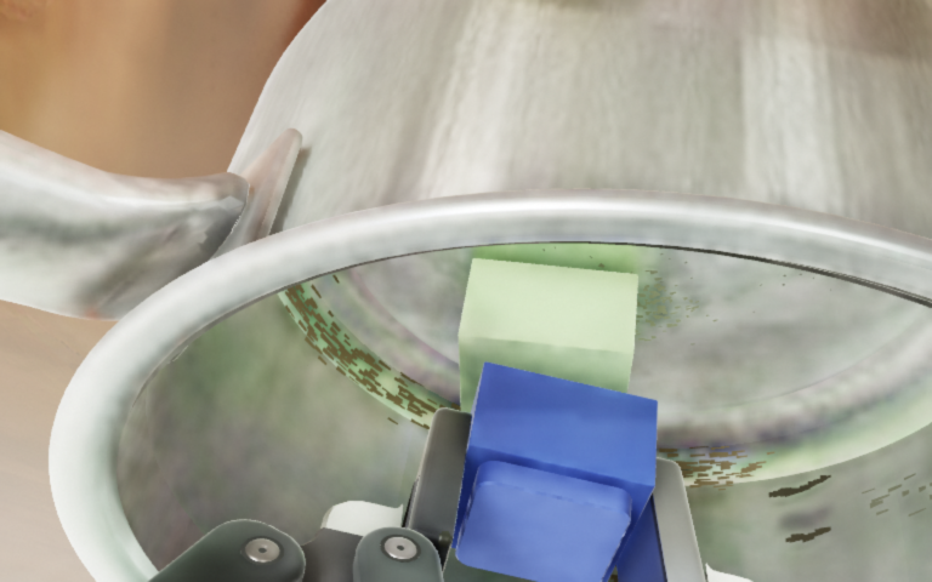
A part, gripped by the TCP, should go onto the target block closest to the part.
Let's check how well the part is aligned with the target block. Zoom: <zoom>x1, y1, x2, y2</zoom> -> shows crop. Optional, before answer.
<zoom>360, 222, 720, 582</zoom>
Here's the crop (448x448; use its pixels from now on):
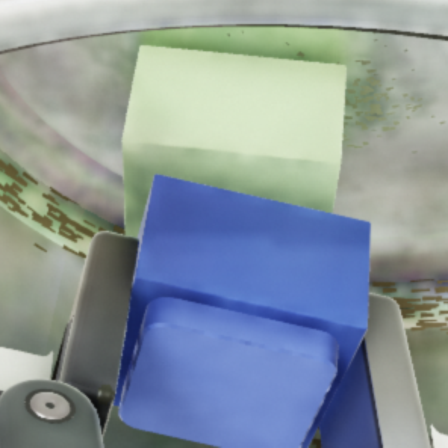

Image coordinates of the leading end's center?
[239, 263]

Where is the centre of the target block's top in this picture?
[226, 216]

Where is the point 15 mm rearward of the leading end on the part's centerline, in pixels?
[229, 345]

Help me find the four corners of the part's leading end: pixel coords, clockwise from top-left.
[154, 172], [371, 220], [314, 345], [119, 301]

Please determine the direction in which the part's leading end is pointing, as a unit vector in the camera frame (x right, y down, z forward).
[0.15, -0.69, 0.71]

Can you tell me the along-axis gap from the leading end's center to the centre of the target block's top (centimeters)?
0.65

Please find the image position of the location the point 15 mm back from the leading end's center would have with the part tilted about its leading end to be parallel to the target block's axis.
[229, 350]

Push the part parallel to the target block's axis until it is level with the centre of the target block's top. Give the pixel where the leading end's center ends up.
[243, 228]

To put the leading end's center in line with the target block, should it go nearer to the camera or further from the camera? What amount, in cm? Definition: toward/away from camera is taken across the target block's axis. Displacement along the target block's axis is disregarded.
0.25 cm nearer

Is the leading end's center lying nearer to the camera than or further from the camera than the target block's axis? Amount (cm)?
0.25 cm further

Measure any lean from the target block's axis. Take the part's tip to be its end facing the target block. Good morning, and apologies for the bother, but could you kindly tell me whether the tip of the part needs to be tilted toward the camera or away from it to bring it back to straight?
Toward

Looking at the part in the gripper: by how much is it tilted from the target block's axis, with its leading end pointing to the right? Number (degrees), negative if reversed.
0.5

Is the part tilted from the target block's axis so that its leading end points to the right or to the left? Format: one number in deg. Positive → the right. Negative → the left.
0.5

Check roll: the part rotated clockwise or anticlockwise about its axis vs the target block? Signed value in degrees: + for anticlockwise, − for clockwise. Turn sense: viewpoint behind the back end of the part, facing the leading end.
-9.4

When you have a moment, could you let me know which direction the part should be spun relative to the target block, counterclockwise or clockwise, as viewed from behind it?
Counterclockwise

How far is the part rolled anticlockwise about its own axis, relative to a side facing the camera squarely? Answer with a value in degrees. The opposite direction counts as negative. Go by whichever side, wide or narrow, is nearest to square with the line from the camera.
-8.2

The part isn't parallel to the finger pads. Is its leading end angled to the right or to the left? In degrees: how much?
0.7° right

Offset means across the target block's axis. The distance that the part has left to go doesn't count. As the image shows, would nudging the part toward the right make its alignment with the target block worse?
Yes

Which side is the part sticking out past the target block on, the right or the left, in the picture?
right
